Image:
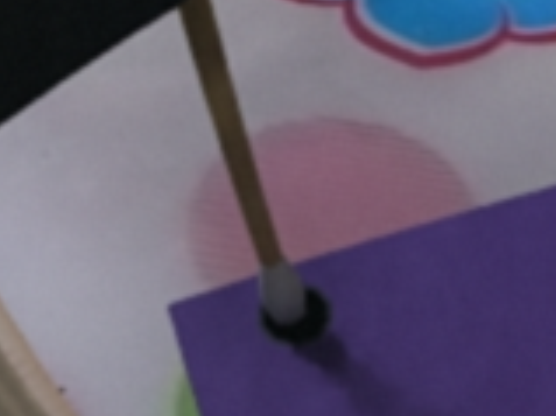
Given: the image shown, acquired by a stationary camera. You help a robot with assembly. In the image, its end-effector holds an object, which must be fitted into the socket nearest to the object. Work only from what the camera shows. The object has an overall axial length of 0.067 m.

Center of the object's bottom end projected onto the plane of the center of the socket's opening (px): (291, 320)
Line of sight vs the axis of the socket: 35.0°
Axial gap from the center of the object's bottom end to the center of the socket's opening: 0.5 mm
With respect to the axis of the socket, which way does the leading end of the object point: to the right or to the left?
Right
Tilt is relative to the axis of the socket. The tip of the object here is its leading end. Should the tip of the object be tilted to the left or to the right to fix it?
The tip should be tilted to the left.
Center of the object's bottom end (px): (290, 317)
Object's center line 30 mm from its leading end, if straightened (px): (255, 75)
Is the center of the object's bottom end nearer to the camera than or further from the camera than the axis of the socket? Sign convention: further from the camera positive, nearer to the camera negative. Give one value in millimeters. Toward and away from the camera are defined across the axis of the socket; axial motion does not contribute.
-0.6
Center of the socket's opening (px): (295, 314)
